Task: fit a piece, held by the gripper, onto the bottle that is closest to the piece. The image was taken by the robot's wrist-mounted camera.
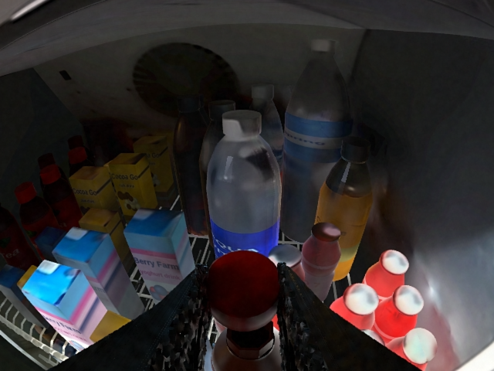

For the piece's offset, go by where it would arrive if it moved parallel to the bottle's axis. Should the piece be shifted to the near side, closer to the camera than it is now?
Yes

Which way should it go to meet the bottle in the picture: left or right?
Right

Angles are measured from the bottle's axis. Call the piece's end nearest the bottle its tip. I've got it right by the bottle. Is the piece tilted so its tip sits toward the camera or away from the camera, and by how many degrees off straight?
Tip away from the camera, 12°

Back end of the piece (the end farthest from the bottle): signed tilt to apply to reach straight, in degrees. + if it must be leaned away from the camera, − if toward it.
12°

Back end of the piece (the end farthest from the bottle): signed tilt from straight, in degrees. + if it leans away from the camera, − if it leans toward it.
-12°
